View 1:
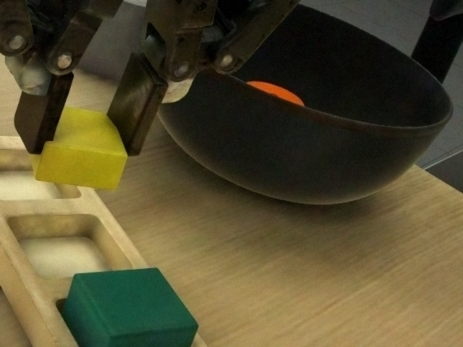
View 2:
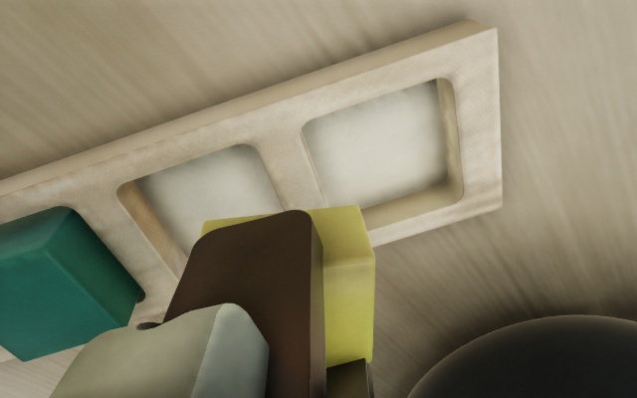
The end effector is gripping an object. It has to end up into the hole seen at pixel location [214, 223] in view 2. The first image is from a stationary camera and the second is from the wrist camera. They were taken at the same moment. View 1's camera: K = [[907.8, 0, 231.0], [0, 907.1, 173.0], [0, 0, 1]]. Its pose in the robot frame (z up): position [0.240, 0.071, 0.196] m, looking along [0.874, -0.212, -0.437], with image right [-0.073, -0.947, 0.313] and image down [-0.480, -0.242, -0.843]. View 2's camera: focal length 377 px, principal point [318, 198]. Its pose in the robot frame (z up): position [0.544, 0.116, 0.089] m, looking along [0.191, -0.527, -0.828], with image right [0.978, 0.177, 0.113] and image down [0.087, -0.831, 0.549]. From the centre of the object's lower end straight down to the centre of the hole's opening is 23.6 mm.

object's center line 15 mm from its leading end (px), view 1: [79, 131]
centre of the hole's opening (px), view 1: [70, 244]
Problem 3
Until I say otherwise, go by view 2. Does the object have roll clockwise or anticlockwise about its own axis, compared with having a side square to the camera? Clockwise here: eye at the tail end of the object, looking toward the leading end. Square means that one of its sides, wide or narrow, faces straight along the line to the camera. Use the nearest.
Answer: anticlockwise
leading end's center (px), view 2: [289, 265]
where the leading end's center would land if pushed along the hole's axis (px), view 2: [285, 207]
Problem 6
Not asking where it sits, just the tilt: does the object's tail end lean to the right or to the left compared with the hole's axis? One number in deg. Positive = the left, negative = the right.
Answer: 1
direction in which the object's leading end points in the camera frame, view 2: [-0.09, -0.57, 0.82]
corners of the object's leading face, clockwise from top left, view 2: [202, 218], [359, 201], [359, 303], [232, 318]
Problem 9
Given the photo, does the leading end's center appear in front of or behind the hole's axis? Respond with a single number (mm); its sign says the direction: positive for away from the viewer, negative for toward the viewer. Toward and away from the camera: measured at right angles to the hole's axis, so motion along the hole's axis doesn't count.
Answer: -6.8
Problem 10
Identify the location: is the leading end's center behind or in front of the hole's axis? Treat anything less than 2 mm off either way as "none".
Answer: in front
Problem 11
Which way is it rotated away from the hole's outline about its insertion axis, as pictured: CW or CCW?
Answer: CW
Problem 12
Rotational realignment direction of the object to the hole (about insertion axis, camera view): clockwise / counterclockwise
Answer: counterclockwise
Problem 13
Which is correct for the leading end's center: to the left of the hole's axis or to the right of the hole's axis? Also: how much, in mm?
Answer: right, 19.2 mm
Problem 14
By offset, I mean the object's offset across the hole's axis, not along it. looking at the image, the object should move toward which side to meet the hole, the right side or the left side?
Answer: the left side
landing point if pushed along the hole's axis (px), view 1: [56, 213]
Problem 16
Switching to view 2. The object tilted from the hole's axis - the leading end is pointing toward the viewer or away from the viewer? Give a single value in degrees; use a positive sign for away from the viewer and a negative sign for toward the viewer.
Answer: -1
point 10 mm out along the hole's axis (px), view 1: [76, 222]
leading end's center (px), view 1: [69, 164]
